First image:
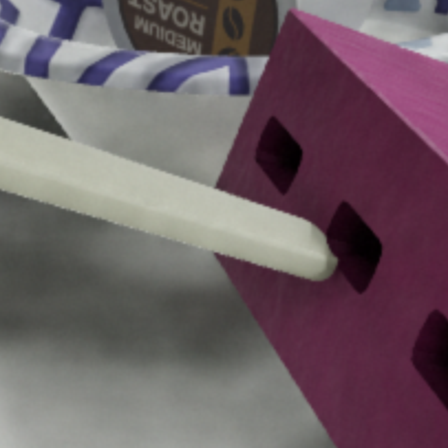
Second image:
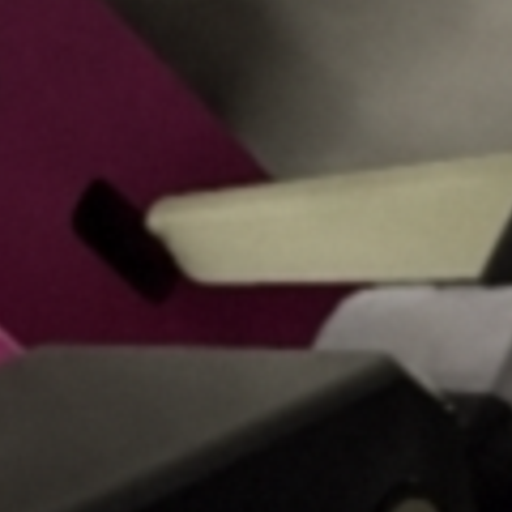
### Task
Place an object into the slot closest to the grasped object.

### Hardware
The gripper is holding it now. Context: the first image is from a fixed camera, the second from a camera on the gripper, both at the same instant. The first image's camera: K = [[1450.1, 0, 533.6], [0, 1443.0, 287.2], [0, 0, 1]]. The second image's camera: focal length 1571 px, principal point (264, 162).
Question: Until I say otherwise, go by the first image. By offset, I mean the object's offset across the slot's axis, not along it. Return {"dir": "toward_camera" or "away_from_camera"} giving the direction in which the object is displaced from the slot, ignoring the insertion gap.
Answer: {"dir": "away_from_camera"}

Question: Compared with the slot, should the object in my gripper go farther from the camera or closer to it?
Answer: It should go closer to the camera.

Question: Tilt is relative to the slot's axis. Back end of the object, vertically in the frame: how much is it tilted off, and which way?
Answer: 3°, up

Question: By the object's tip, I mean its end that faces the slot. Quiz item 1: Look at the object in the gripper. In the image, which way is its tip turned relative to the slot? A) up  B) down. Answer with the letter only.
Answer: B

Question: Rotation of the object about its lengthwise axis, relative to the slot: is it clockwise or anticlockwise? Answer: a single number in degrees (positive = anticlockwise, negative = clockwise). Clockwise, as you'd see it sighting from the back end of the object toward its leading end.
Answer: -5

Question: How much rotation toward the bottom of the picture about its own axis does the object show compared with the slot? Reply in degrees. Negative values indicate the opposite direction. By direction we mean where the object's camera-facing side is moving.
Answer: +5
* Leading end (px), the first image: (327, 255)
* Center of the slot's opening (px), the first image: (352, 246)
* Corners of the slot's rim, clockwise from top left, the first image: (342, 195), (386, 247), (362, 299), (320, 244)
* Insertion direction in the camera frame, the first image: [0.79, 0.21, 0.58]
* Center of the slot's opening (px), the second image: (128, 242)
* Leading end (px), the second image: (171, 241)
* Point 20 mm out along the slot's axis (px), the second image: (261, 220)
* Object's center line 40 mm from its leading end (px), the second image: (471, 220)
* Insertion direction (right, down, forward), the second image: [-0.68, 0.14, 0.72]
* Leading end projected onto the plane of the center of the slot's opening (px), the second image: (169, 241)
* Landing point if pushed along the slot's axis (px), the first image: (329, 255)
